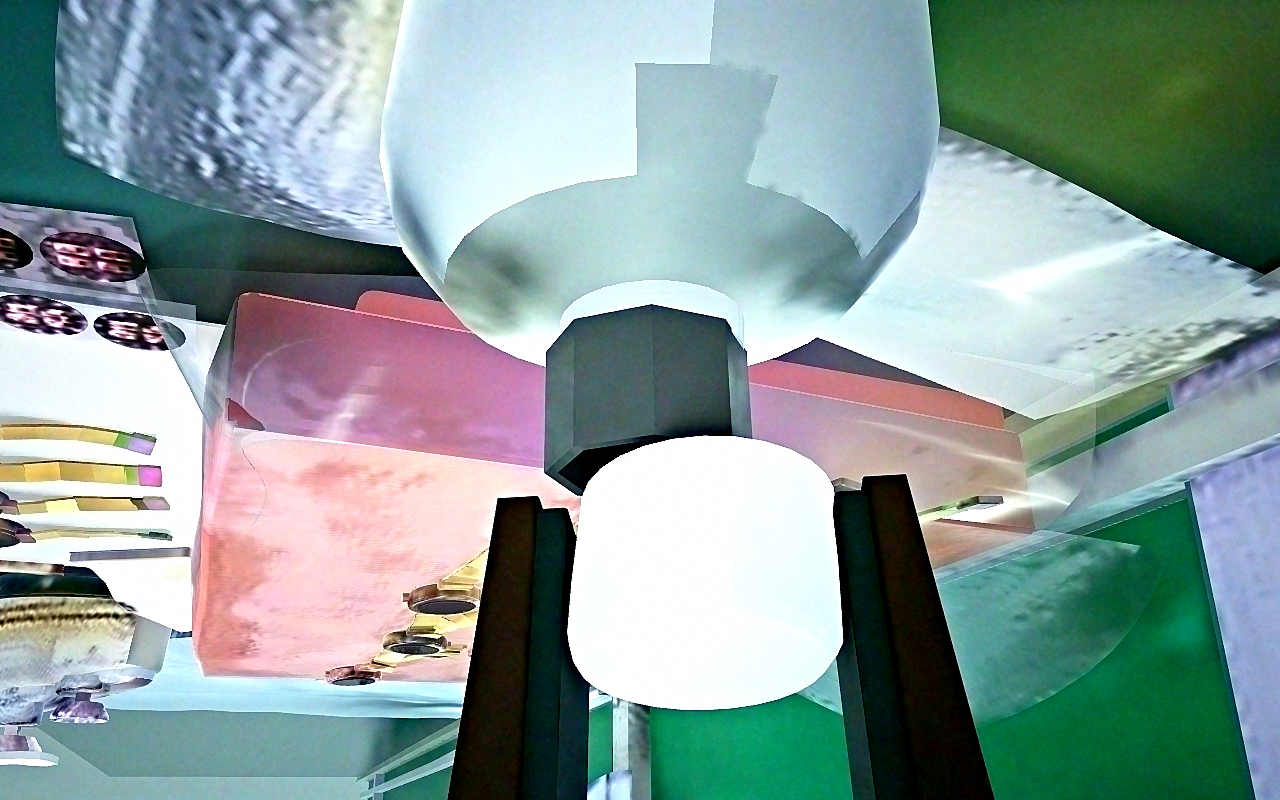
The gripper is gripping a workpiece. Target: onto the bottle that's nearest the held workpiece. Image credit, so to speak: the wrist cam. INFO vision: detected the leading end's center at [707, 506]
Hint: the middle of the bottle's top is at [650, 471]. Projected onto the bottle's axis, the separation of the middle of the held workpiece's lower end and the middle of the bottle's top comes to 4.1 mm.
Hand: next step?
Tilt the workpiece's rear end 14 degrees away from the camera, pivoting on its leading end. Move the workpiece 6.2 mm left. Then guide it straight on.
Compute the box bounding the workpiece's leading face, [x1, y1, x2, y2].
[581, 435, 834, 565]
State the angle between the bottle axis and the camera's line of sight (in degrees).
71
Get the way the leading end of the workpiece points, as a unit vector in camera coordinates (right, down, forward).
[0.00, -0.81, 0.59]
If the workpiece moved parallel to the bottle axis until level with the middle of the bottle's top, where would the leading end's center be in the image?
[705, 471]
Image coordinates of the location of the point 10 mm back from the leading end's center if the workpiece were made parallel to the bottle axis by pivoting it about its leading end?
[711, 596]
